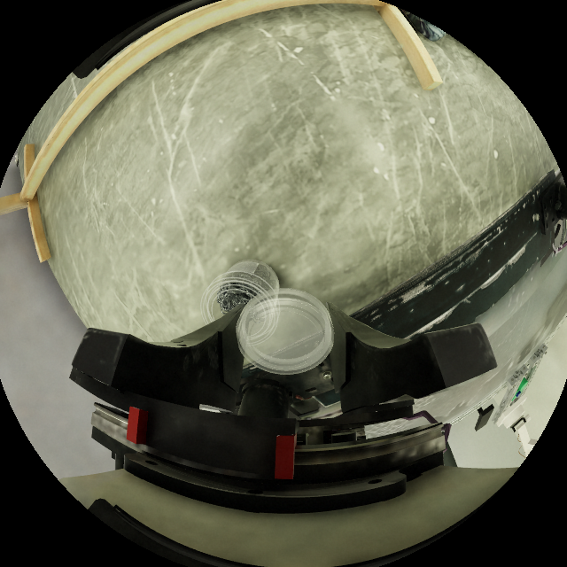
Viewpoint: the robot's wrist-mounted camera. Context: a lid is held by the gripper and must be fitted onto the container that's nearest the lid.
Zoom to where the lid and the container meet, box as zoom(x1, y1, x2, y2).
zoom(170, 150, 430, 410)
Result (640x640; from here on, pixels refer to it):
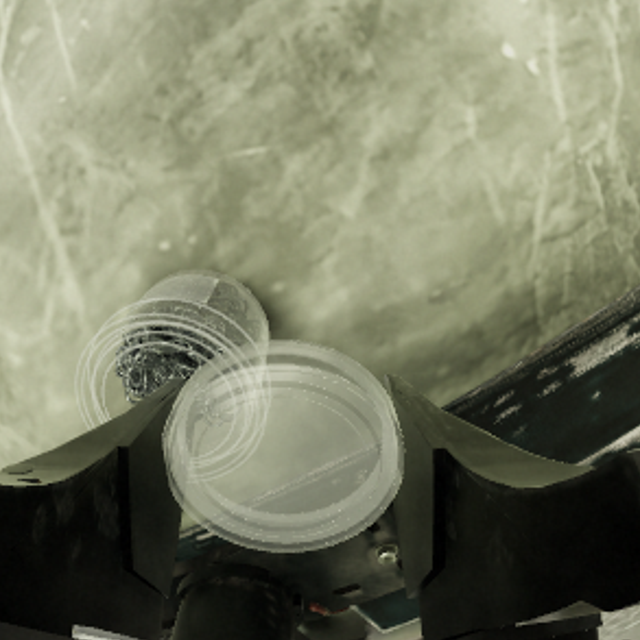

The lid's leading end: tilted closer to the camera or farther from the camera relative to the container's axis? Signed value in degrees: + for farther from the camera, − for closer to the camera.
0

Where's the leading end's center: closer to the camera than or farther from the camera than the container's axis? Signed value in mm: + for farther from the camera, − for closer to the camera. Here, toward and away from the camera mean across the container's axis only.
-11.1

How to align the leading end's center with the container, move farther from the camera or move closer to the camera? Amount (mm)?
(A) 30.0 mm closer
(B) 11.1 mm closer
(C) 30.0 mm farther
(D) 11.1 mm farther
D

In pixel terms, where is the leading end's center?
(283, 442)

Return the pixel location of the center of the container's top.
(166, 407)

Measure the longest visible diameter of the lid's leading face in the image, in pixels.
227

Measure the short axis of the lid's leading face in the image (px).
184

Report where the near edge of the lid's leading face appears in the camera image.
(319, 343)

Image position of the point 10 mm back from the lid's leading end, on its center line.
(282, 466)

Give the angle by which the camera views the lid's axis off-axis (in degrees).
36

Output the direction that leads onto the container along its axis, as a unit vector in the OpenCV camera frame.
[0.06, -0.40, 0.92]

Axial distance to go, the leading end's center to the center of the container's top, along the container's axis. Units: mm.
16.7 mm

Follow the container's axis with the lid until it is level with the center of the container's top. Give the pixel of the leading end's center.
(286, 408)
